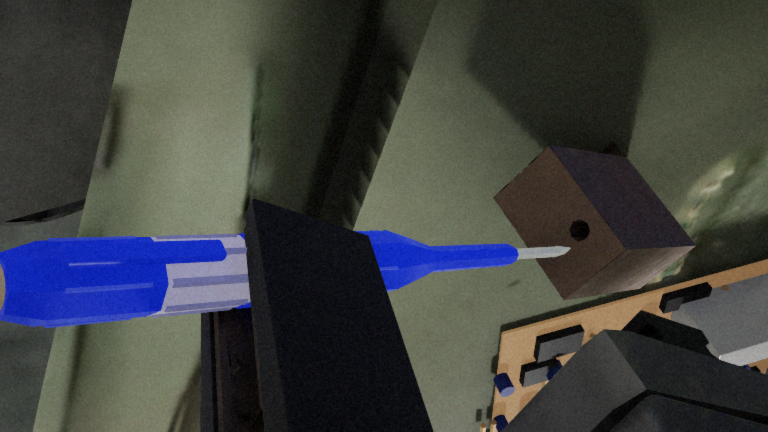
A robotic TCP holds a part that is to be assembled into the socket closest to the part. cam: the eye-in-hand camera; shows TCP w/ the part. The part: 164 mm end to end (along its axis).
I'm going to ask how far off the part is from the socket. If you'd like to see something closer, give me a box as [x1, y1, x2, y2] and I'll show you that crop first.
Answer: [510, 190, 640, 320]
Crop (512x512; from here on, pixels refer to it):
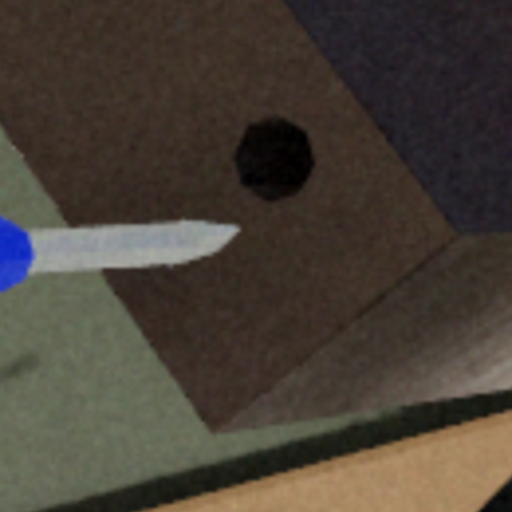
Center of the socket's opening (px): (273, 159)
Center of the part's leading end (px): (229, 239)
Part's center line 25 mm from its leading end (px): (25, 252)
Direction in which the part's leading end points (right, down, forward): [0.71, -0.01, 0.70]
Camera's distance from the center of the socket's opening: 26.3 cm
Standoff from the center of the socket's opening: 15.3 mm
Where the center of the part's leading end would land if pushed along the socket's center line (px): (319, 234)
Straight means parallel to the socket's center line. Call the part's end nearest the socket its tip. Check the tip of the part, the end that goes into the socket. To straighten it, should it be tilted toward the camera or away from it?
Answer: Away from it
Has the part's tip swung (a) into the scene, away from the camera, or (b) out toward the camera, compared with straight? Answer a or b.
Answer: b
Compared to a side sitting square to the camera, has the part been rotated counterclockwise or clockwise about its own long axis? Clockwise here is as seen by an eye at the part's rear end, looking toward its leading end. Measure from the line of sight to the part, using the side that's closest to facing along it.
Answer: Counterclockwise
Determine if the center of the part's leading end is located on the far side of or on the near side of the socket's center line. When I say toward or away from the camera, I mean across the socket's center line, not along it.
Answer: Near side
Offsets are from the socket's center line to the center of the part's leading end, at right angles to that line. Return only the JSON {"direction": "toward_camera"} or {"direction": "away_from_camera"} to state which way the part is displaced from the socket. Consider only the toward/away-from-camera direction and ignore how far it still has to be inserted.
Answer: {"direction": "toward_camera"}
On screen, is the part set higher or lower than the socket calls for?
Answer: lower
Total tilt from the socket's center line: 7°
